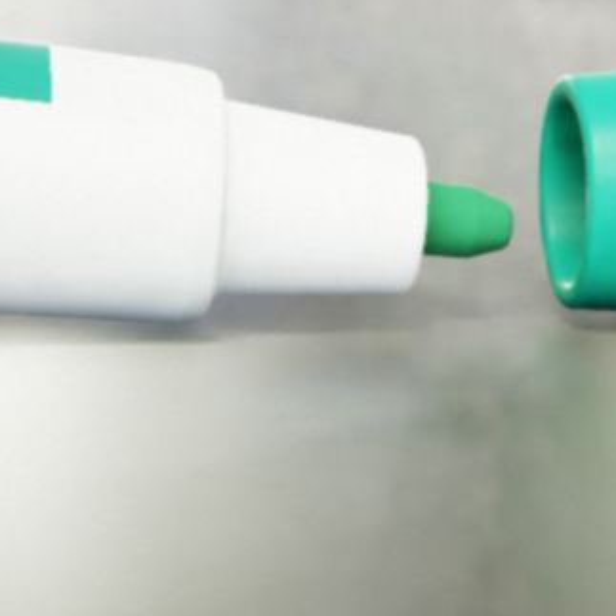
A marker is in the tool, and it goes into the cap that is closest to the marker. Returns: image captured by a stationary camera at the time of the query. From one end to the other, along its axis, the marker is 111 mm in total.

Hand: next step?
Swing the marker's tail end 5° toward the bottom of the picture, pivoting on its leading end. Move the marker 2.4 mm toward the top of the picture. Then slide it straight in.
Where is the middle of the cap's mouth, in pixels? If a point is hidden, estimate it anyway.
(563, 192)
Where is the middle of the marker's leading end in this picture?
(509, 225)
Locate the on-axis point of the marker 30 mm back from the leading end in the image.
(65, 183)
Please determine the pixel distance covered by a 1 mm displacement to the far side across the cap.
3.4
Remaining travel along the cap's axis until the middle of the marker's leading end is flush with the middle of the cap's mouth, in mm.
4.1 mm
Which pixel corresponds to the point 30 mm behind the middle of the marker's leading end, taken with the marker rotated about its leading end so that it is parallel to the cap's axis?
(64, 221)
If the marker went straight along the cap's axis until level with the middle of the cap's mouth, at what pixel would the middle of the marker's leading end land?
(564, 226)
